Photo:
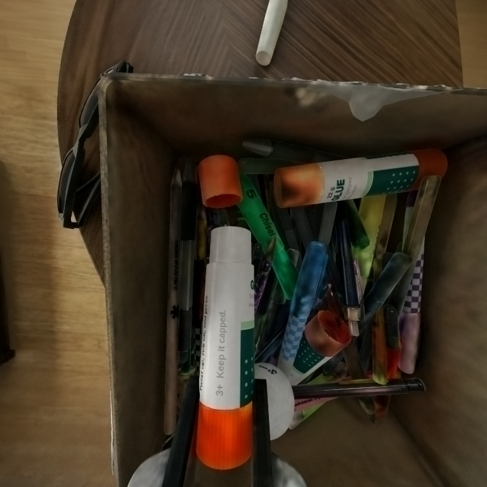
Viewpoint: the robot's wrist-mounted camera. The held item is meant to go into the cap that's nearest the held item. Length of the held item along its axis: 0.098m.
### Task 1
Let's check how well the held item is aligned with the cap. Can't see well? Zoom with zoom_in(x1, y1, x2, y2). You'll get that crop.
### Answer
zoom_in(100, 150, 380, 430)
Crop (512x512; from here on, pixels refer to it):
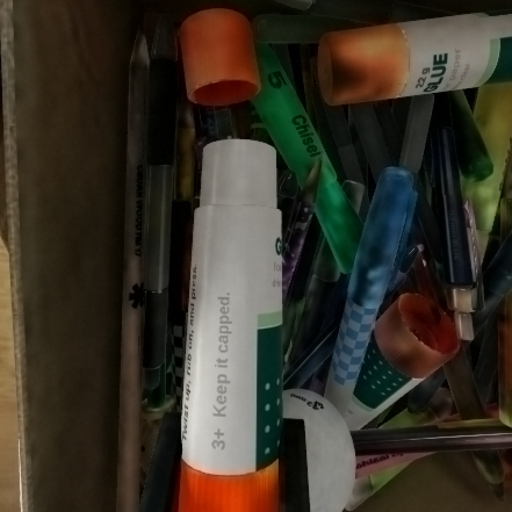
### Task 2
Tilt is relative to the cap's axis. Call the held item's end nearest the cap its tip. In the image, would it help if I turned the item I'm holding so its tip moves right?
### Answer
No
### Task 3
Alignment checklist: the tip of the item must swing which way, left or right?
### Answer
left
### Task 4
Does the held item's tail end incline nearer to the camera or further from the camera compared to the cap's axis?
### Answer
nearer
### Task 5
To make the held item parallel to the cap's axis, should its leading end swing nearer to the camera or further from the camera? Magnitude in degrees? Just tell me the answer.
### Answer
nearer, 9°
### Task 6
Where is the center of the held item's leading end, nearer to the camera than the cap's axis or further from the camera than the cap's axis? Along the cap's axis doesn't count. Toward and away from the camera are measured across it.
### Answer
nearer
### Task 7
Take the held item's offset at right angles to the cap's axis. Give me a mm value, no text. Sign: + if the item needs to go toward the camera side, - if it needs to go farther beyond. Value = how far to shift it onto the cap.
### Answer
-10.0
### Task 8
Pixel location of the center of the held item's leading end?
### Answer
(239,152)
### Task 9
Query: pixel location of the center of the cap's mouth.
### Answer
(224,93)
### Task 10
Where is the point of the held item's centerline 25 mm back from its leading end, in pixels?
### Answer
(237,230)
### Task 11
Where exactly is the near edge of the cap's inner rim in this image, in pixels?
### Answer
(222,81)
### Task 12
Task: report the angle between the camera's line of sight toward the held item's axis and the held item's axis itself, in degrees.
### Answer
71°
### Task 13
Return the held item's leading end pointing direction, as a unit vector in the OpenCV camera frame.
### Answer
[0.01, -0.96, 0.27]
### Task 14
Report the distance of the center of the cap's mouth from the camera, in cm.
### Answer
12.4 cm
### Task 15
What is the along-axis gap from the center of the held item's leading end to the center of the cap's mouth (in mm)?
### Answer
23.5 mm
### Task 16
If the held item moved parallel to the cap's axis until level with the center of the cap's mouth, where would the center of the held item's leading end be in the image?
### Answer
(229,82)
